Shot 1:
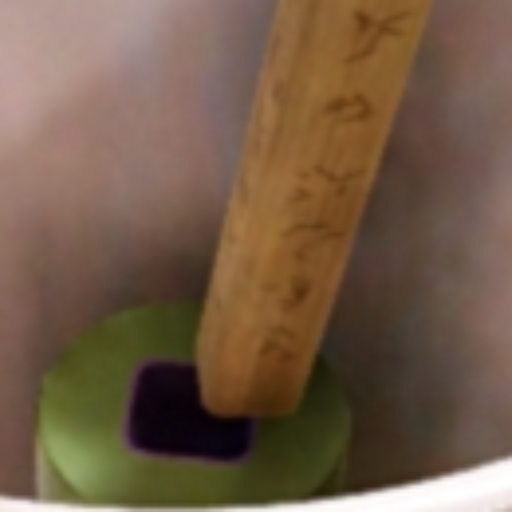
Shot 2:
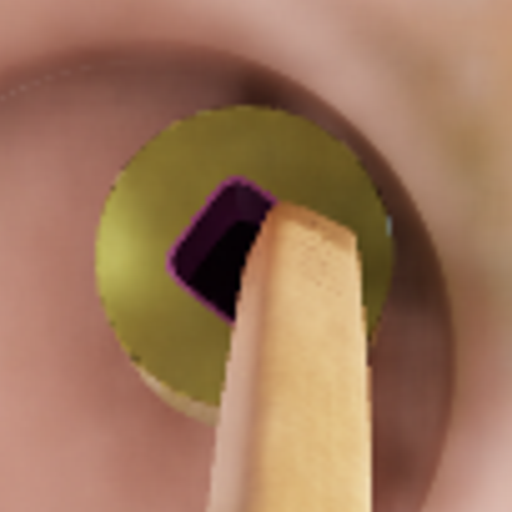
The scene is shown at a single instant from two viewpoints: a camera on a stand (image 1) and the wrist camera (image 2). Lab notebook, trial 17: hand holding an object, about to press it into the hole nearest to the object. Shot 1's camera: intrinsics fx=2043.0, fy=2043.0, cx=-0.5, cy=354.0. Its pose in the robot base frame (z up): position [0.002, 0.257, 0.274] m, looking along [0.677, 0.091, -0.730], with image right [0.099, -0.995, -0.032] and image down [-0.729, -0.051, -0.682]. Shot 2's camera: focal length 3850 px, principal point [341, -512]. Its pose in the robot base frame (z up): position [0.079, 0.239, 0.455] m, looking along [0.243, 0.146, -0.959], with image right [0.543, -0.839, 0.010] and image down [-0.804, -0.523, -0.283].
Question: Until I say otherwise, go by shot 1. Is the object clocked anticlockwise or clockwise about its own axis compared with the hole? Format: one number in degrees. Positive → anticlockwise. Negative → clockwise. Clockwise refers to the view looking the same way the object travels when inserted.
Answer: 14
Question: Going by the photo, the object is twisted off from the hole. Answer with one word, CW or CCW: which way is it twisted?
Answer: CCW
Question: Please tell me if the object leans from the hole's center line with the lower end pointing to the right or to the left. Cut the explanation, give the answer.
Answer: left
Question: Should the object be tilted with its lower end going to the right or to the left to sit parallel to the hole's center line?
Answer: right
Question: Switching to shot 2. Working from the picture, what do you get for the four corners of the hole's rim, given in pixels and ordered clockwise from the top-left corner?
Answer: [233, 172], [325, 243], [254, 338], [162, 266]
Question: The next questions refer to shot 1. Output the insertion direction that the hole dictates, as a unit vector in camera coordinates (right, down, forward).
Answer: [0.03, 0.68, 0.73]
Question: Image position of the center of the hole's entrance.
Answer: [192, 410]
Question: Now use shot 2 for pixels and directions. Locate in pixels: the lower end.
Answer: [300, 257]
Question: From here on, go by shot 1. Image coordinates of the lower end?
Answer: [245, 378]
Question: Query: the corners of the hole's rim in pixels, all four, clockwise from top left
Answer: [139, 360], [258, 372], [247, 463], [124, 449]
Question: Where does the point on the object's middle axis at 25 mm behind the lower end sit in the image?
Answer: [308, 157]
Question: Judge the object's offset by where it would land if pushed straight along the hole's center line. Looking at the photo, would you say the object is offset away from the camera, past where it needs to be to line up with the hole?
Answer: Yes
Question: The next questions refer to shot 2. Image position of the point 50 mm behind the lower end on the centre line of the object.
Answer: [296, 343]
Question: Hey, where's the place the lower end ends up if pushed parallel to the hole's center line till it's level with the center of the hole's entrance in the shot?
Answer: [300, 259]
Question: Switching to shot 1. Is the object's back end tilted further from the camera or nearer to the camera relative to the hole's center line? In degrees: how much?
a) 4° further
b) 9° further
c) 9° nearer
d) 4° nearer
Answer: c
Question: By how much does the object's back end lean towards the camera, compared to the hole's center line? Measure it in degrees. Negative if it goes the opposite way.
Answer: 9
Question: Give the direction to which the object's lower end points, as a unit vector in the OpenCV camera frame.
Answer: [-0.05, 0.55, 0.84]
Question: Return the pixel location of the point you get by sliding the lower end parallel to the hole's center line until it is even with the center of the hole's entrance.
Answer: [244, 392]
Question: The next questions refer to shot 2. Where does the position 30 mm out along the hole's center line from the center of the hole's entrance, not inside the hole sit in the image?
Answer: [237, 213]
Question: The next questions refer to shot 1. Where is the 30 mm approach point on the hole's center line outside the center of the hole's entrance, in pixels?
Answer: [210, 80]
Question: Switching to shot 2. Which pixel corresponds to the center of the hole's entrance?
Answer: [244, 254]
